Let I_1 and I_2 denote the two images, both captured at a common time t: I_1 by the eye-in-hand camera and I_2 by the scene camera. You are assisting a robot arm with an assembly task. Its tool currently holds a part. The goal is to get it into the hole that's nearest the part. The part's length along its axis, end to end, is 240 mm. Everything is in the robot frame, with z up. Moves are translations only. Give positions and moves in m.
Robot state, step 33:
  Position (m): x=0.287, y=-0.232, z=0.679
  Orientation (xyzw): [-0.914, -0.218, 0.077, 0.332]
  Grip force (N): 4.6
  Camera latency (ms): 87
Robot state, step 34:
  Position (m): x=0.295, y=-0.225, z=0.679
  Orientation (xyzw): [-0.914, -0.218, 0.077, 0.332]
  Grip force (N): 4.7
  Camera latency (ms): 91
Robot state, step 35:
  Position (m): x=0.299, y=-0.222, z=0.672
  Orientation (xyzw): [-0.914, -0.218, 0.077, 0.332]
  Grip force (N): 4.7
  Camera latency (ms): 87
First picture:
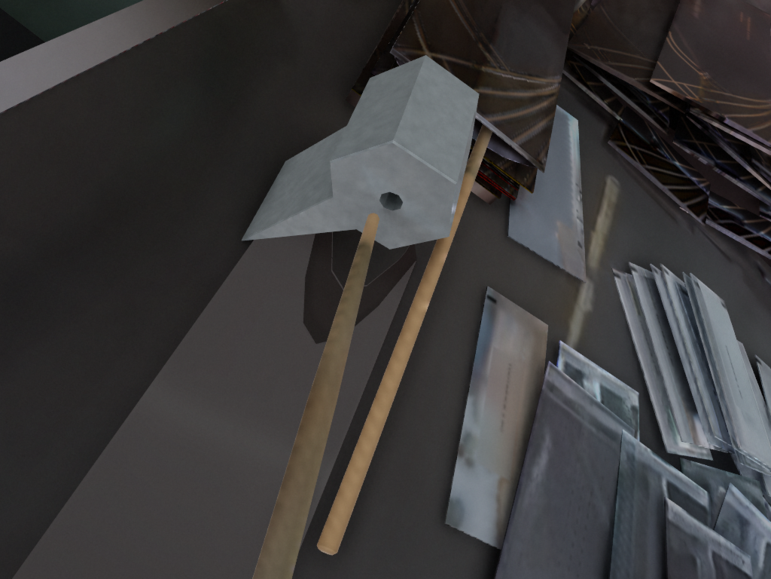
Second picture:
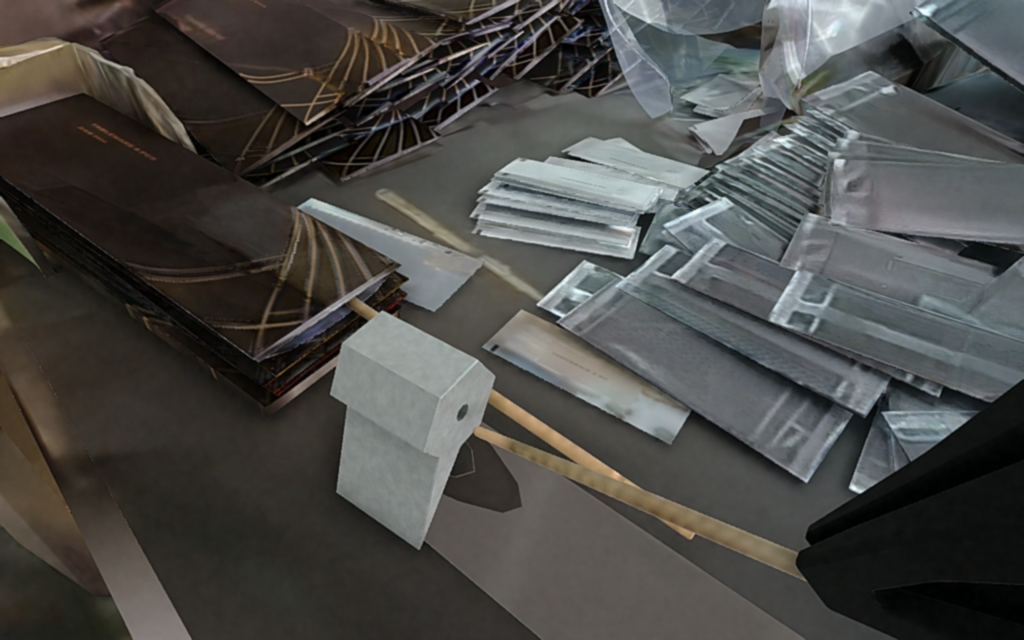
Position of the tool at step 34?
x=0.295, y=-0.225, z=0.679
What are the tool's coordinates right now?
x=0.299, y=-0.222, z=0.672
